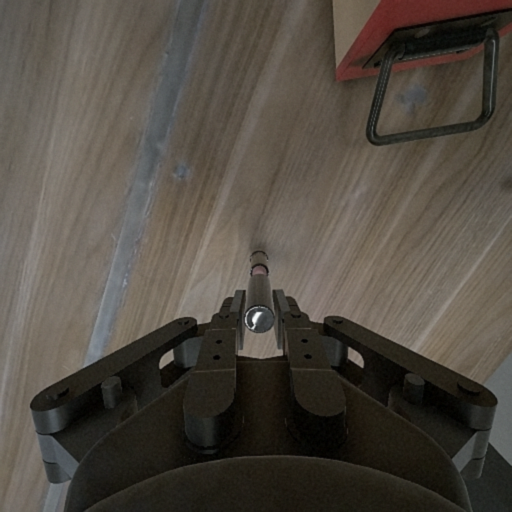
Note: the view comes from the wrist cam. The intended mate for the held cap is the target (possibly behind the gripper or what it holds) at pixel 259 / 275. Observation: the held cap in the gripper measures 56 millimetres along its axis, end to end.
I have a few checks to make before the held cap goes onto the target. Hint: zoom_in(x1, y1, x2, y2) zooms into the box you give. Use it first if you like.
zoom_in(200, 240, 300, 340)
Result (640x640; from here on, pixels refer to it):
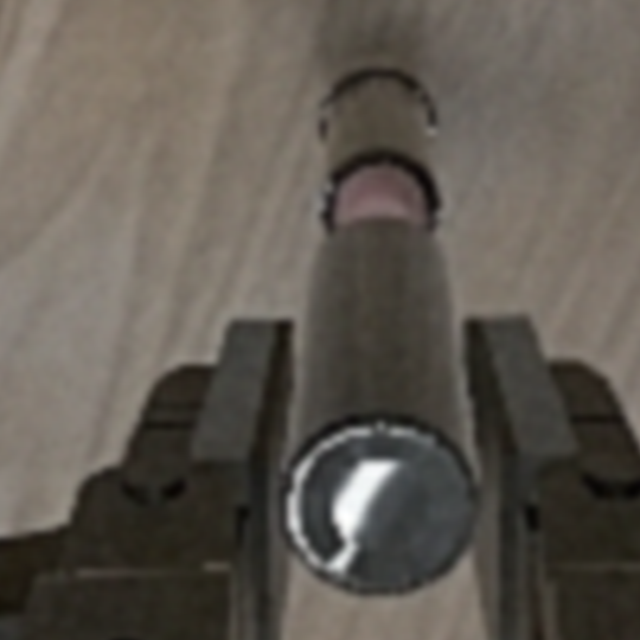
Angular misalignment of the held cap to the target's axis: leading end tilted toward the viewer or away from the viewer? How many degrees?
Away, 1 degree
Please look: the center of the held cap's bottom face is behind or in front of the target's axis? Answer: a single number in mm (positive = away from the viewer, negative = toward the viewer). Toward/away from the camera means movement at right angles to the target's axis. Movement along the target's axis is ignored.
7.1
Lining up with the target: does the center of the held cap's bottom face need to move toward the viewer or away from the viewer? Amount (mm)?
Toward, 7.1 mm
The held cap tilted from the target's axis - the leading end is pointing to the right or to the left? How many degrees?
Right, 1 degree
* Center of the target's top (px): (381, 225)
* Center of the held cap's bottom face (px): (381, 284)
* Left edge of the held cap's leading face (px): (307, 286)
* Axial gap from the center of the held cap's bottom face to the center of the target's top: 2.2 mm
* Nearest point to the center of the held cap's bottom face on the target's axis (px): (381, 231)
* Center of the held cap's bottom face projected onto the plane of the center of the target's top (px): (380, 278)
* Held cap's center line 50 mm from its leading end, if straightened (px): (386, 481)
